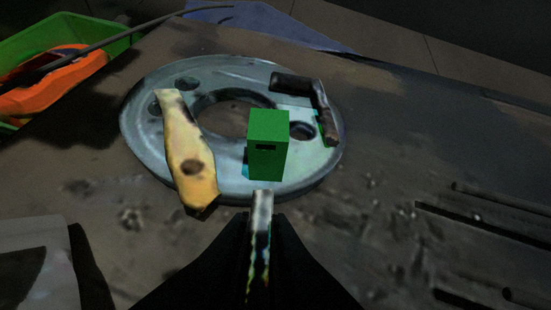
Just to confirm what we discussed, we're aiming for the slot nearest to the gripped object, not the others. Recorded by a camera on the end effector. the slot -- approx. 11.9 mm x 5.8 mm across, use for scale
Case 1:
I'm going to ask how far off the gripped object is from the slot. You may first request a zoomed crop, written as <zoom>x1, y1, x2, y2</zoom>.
<zoom>180, 90, 370, 280</zoom>
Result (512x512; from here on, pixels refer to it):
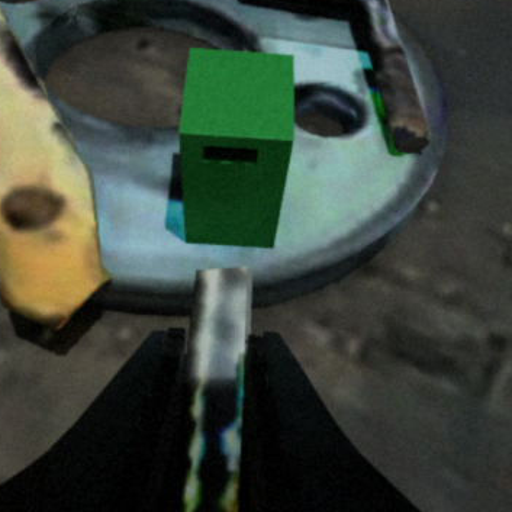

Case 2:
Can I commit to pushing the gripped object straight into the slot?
Not yet. Swing the gripped object's rear end 5.9° toward the camera, pivoting on its leading end. Turn it 19.8° clockwise, as seen from its rear end. Move the gripped object 6.3 mm away from the camera. Then push it straight in.

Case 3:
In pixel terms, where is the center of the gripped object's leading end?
(224, 271)

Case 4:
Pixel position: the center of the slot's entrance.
(229, 155)

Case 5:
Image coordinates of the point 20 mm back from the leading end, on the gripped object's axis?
(215, 388)

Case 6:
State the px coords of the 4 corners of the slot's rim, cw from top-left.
(201, 145), (258, 149), (256, 165), (201, 161)

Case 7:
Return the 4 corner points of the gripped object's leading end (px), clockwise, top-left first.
(195, 269), (246, 266), (252, 273), (203, 276)

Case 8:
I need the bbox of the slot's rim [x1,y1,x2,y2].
[201, 145, 258, 165]

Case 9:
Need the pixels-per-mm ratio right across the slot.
4.7

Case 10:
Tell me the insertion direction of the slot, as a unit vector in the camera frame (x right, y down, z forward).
[0.03, -0.82, 0.57]

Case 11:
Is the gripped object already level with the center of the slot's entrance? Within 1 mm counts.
no

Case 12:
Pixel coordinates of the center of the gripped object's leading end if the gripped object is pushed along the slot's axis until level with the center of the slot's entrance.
(233, 137)

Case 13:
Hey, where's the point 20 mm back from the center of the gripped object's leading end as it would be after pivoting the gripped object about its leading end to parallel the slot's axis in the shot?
(216, 385)
